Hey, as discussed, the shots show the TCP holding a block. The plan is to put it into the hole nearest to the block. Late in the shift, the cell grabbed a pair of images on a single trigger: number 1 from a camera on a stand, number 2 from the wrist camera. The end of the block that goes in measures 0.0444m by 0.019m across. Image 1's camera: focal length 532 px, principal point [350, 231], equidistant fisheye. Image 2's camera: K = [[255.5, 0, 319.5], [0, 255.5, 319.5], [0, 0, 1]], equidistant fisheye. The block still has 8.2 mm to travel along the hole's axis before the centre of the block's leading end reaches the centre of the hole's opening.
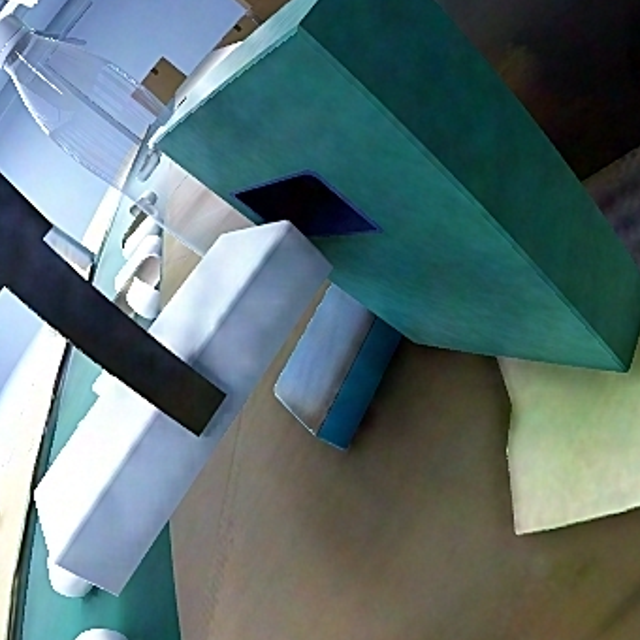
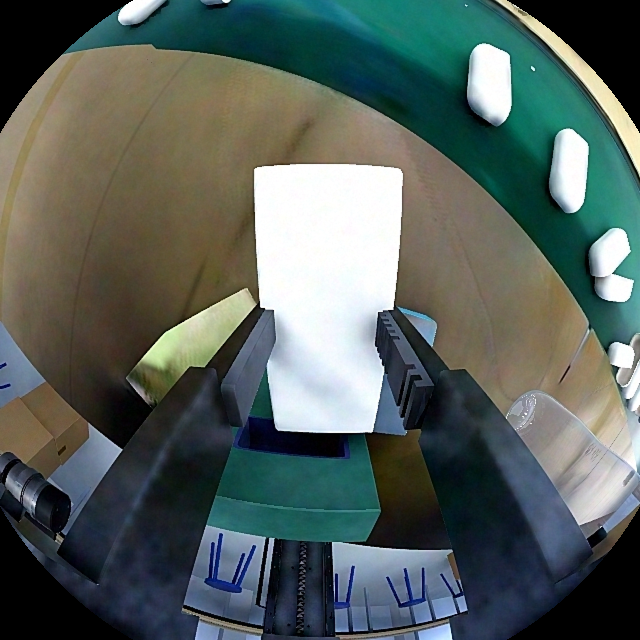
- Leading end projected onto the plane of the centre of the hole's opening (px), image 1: [286, 223]
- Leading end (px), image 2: [324, 419]
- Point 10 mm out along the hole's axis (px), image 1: [279, 239]
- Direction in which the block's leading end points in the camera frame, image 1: [0.49, -0.74, 0.47]

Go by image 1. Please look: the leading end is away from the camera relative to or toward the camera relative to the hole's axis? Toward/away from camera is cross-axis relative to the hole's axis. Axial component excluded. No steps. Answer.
Away

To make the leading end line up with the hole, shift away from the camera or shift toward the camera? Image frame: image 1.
Toward
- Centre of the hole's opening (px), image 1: [297, 210]

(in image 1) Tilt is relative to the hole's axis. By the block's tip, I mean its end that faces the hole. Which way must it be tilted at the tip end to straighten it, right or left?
left
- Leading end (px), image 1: [273, 246]
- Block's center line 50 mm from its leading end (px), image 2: [325, 323]

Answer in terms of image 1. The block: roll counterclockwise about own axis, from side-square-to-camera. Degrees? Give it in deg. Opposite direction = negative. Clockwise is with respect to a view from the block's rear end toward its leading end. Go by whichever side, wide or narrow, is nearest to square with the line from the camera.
-20

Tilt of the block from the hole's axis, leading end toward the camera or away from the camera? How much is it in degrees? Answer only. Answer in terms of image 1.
Away, 7°

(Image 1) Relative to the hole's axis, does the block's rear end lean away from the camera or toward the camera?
Toward
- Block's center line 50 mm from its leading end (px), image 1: [176, 382]
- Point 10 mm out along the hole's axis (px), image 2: [293, 421]
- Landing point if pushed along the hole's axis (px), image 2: [322, 432]
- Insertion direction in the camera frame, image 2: [-0.08, 0.96, 0.26]
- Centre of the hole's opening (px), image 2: [292, 437]

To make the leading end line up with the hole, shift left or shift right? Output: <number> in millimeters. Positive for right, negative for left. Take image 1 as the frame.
0.5

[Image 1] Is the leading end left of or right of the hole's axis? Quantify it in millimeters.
Left, 0.5 mm
